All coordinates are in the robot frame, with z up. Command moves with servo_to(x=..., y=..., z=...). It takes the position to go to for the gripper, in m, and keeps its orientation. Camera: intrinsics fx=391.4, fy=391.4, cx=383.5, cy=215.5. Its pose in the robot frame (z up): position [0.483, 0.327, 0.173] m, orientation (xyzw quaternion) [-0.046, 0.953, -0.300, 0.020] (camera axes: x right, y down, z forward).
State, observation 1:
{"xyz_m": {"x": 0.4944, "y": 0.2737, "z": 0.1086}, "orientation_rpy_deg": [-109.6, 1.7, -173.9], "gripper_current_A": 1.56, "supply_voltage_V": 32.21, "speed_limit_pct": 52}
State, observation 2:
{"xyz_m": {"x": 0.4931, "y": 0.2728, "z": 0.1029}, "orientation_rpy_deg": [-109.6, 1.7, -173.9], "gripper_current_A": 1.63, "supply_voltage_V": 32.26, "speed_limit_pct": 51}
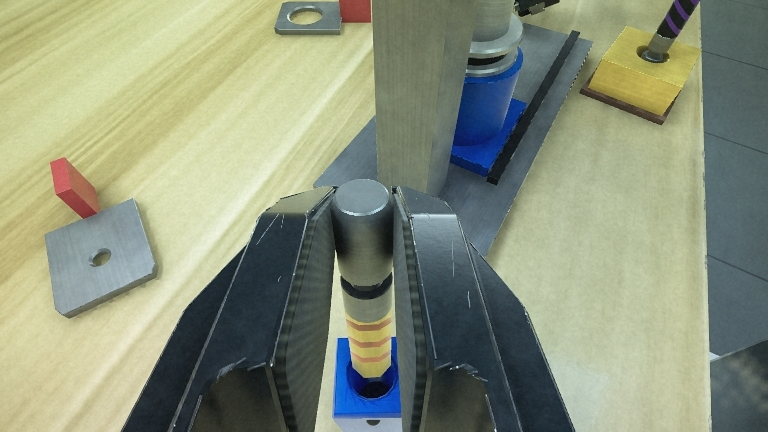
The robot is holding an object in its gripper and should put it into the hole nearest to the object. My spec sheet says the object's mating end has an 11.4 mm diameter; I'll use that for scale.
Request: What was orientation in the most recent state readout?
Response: [-109.6, 1.7, -173.9]
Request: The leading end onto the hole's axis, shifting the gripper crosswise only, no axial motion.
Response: servo_to(x=0.4927, y=0.2759, z=0.1029)
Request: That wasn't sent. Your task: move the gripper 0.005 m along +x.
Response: servo_to(x=0.4981, y=0.2728, z=0.1029)
